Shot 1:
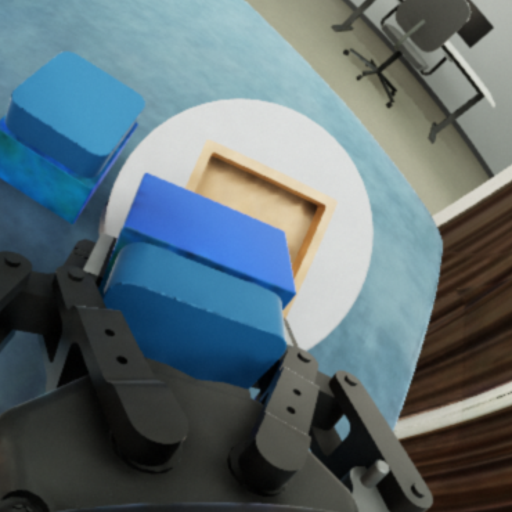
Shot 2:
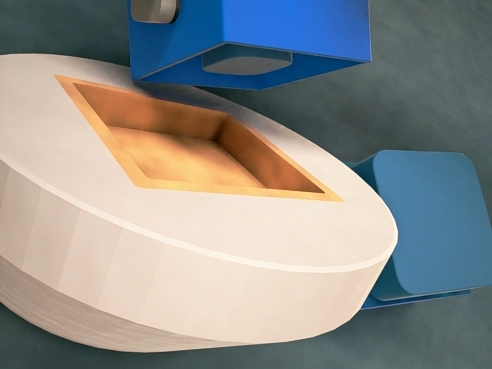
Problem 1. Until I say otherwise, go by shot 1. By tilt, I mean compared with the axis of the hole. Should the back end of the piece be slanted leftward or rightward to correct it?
It should be slanted rightward.
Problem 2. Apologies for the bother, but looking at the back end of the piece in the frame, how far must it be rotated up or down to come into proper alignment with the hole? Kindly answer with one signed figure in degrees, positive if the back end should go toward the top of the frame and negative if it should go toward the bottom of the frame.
+31°
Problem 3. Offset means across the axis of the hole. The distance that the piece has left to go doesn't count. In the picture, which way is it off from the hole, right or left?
left
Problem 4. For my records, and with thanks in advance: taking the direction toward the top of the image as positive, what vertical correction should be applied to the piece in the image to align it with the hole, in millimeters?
+7 mm
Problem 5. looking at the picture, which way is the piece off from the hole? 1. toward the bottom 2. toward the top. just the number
1
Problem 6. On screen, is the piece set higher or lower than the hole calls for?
lower
